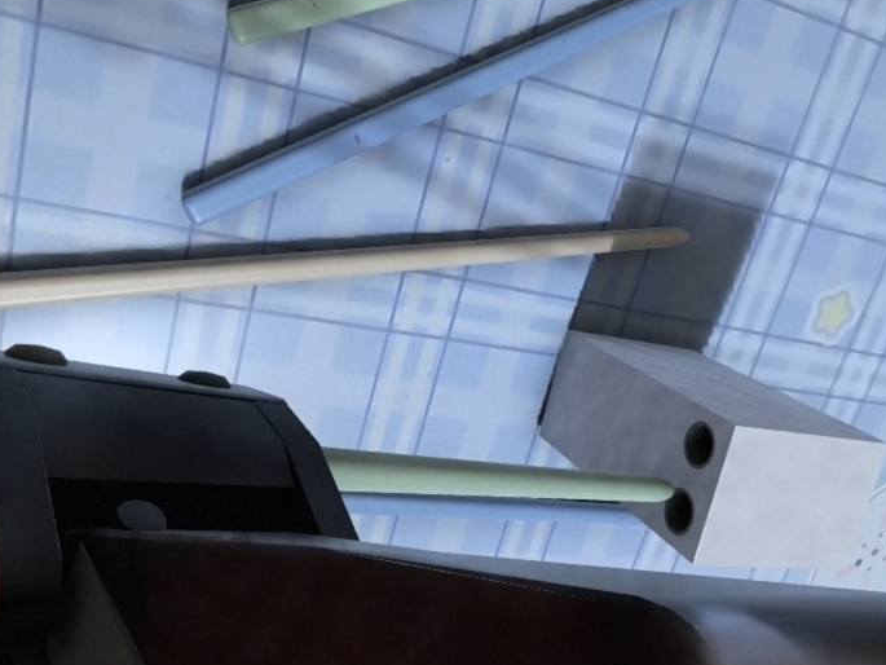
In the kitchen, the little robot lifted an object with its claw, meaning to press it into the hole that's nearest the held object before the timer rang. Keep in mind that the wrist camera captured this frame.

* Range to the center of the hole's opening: 20.0 cm
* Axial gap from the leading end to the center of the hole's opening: 2.0 mm
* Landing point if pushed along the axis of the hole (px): (679, 490)
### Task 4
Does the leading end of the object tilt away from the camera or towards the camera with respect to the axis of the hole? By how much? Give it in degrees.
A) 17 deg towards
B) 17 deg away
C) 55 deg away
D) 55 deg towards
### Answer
B
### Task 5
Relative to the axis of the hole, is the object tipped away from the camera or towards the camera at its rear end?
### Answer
Towards
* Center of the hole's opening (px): (678, 511)
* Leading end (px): (671, 490)
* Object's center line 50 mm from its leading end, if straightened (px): (462, 474)
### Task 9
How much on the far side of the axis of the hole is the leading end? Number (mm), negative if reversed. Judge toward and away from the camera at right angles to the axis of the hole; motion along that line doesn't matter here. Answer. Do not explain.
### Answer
0.1
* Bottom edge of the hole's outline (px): (678, 531)
